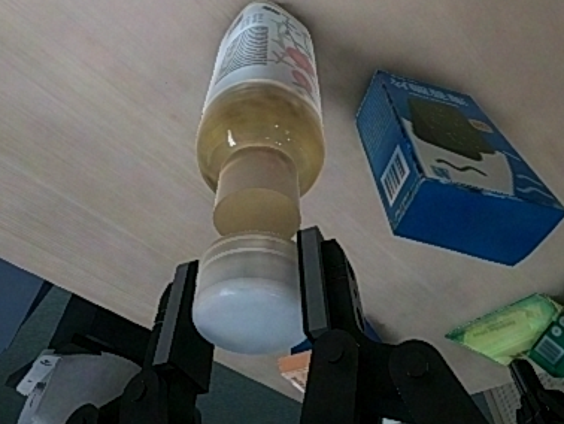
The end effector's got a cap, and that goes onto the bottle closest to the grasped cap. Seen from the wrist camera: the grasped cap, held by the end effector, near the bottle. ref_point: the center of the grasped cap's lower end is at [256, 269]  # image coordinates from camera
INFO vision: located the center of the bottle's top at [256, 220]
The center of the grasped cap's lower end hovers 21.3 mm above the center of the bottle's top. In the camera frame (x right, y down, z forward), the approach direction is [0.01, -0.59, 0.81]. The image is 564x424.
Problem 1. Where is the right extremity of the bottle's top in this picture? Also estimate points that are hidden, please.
[301, 222]
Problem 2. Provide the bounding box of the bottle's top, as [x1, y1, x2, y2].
[212, 187, 301, 249]
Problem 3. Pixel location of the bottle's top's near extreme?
[258, 187]
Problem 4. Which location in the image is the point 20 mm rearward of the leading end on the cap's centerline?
[253, 323]
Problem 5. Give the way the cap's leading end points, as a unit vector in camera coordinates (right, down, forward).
[0.03, -0.57, 0.82]
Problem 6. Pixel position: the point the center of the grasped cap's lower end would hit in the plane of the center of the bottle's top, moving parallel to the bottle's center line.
[258, 224]
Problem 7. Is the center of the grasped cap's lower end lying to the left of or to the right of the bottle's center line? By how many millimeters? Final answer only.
Right, 1 mm
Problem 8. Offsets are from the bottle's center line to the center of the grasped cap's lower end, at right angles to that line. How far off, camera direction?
2 mm too far from the camera.
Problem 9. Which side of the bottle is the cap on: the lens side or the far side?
the far side
